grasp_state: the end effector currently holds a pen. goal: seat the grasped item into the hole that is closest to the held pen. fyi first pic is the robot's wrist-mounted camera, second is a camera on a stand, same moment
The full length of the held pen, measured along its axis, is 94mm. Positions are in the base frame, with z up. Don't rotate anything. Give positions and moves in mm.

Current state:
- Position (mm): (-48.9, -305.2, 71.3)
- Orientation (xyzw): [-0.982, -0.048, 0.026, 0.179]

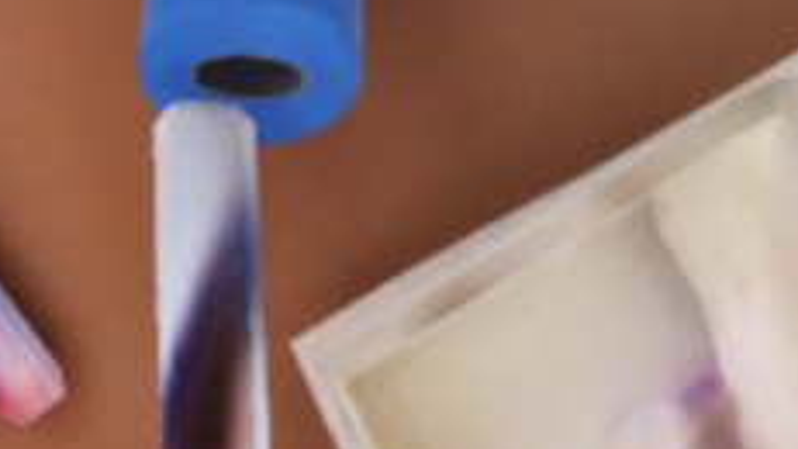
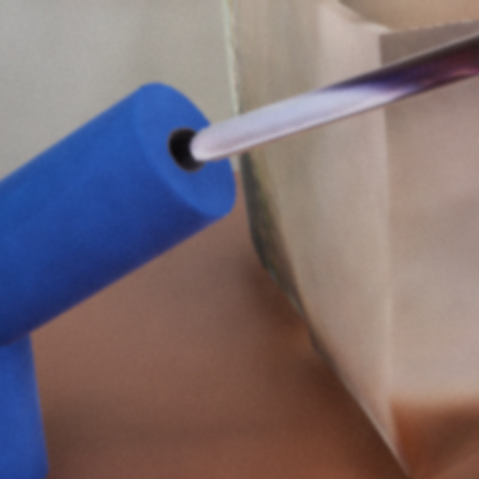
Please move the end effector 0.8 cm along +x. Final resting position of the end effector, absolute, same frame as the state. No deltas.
(-40.9, -305.2, 71.3)
